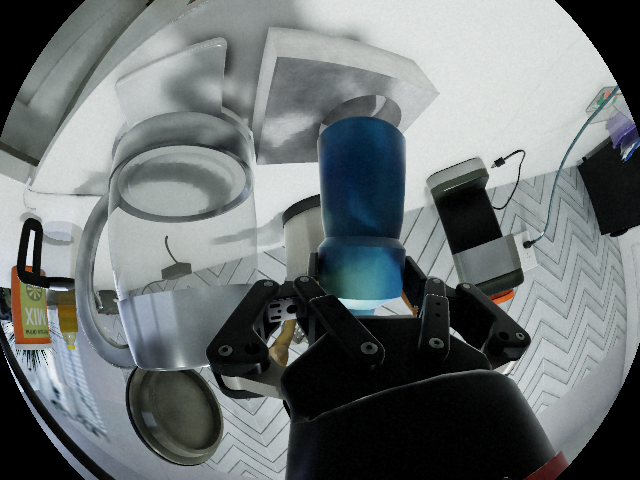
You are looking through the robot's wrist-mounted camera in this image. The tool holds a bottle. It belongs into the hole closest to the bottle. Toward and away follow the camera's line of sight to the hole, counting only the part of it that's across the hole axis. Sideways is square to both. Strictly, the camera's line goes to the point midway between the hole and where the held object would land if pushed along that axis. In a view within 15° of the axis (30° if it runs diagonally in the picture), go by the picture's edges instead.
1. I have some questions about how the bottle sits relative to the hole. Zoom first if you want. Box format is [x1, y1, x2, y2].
[190, 0, 570, 380]
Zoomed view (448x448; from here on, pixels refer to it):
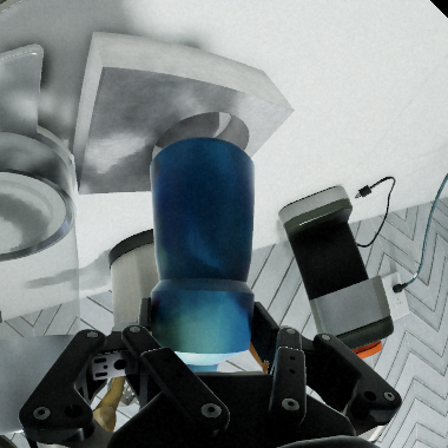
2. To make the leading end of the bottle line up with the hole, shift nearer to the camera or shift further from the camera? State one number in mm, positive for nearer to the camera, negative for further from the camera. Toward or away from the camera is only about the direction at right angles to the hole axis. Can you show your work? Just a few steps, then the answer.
Leading end at (202, 164), hole at (202, 149)
Gap along the axis ≈ 12.2 mm
Pushed straight in, it lands at (197, 151)
Its miss has a component of 0.4 px further from the camera
Scale that way ≈ 0.82 px/mm
Offset = 0.4 / 0.82 = 0.5 mm
Answer: 0.5
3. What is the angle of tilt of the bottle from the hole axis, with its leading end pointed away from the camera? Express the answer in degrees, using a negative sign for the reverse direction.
-2
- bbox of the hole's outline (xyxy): [152, 112, 249, 178]
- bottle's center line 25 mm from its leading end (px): (203, 196)
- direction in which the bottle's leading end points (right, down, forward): [0.04, -0.99, 0.09]
